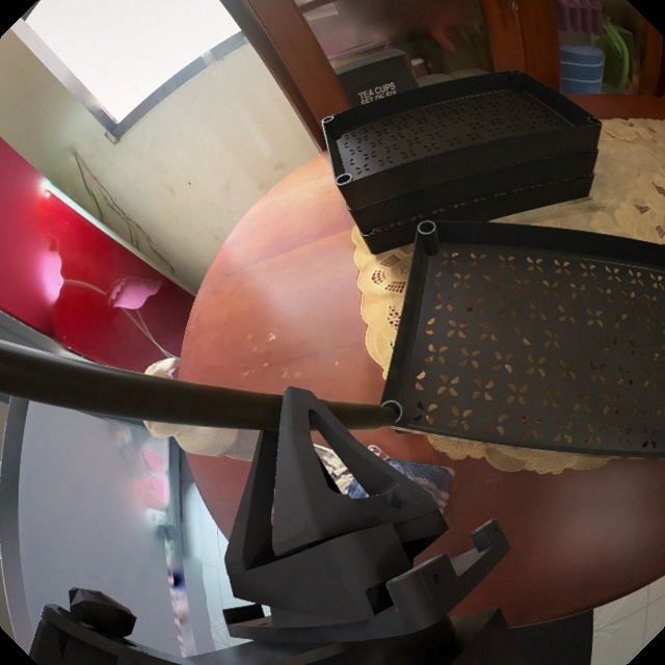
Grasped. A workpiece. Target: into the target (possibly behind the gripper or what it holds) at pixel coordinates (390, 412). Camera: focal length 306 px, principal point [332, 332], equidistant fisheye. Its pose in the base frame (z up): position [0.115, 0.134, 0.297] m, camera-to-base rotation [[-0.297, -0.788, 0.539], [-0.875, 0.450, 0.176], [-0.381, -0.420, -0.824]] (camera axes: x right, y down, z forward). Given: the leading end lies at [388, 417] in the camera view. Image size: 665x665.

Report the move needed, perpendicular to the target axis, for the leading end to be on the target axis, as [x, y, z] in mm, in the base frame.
[5.0, -1.5, 0.0]

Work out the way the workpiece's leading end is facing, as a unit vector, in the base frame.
[-0.01, -0.38, -0.92]

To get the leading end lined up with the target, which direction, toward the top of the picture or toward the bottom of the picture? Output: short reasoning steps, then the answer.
Leading end at [388, 417], target at [390, 412]
Gap along the axis ≈ 9.6 mm
Pushed straight in, it lands at [391, 419]
Its miss has a component of 7.2 px toward the bottom of the picture
Scale that way ≈ 1.39 px/mm
Offset = 7.2 / 1.39 = 5.2 mm
Answer: Up

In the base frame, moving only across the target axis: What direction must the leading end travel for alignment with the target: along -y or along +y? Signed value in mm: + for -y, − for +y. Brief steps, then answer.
Move right ≈ -0.2 mm, along [-0.32, -0.95, 0.00]
Move toward the bottom of the picture ≈ -5.2 mm, along [-0.95, 0.32, 0.00]
y: -0.2 × -0.95 + -5.2 × 0.32 = -1.5 mm
Answer: 1.5

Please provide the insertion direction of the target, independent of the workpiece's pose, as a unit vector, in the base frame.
[0.00, 0.00, -1.00]

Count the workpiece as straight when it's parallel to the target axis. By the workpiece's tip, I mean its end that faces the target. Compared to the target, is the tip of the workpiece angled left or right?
Right.

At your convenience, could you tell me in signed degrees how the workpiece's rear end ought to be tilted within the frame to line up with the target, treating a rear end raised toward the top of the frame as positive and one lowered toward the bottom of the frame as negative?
+7°

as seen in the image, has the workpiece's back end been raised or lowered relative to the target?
it's been lowered.
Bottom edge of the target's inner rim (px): [390, 422]
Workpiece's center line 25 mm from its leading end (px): [365, 416]
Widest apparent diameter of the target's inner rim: 20 px
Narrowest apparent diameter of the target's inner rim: 19 px
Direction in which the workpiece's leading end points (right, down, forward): [0.69, 0.22, 0.69]
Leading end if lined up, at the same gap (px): [387, 409]
